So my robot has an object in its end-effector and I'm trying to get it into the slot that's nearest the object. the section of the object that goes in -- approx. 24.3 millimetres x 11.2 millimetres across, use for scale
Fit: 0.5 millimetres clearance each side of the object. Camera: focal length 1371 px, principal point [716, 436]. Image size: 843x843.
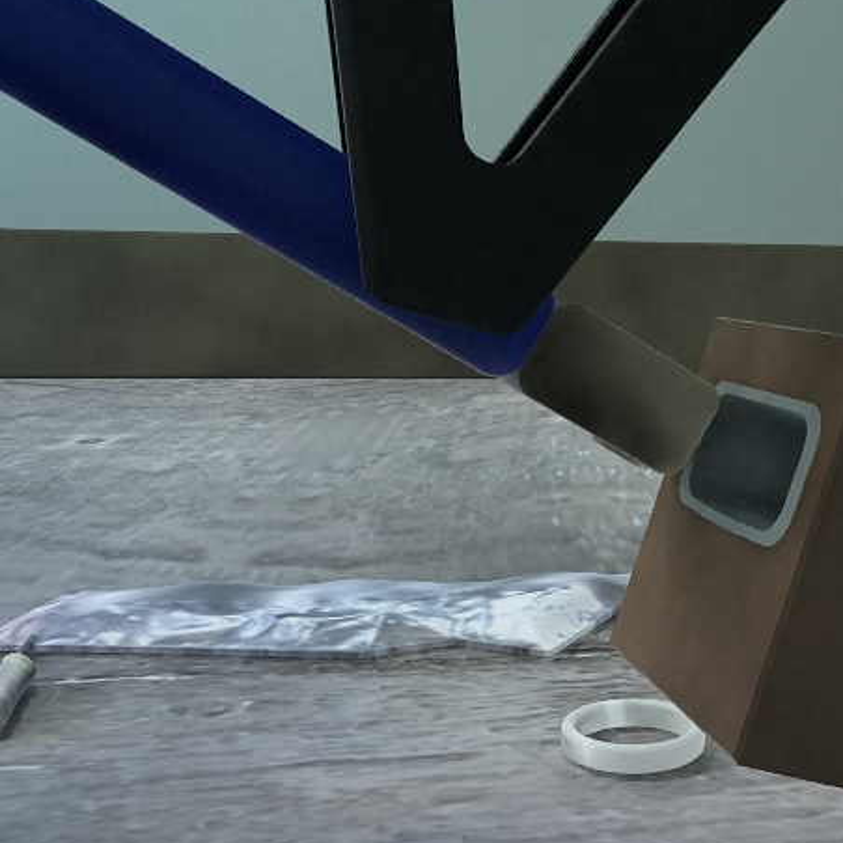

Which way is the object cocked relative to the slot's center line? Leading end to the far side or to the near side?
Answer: near side
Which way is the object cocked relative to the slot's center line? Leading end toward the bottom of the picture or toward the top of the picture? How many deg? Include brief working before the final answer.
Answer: Leading end at [675, 430]
50 mm back along its center line: [249, 174]
If it were straight, that would be at [200, 277]
The difference has a component of 115.0 px toward the top of the picture
At about 10.48 px/mm, that's 115.0 / 10.48 = 11.0 mm
Its rear end leans asin(11.0 / 50) = 13° that way, so its leading end points toward the bottom of the picture
Final answer: down, 13 degrees
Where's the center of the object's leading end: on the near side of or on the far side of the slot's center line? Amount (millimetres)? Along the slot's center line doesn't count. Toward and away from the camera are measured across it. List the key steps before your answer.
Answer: Leading end at [675, 430], slot at [743, 458]
Gap along the axis ≈ 4.9 mm
Pushed straight in, it lands at [715, 443]
Its miss has a component of 31.6 px to the far side
Scale that way ≈ 3.71 px/mm
Offset = 31.6 / 3.71 = 8.5 mm
Final answer: far side, 8.5 mm
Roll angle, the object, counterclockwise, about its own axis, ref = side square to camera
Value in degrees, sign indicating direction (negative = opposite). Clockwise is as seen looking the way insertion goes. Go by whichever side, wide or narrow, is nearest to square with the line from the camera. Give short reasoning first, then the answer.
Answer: Across its leading end, its midline runs from [649, 474] to [700, 387]
Square to the camera, that would run from [649, 473] to [701, 387]
So it's rolled about 2° counterclockwise
Final answer: 2
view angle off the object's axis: 75 degrees
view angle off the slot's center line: 66 degrees
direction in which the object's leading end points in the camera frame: [0.82, 0.50, 0.29]
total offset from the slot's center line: 8.5 mm
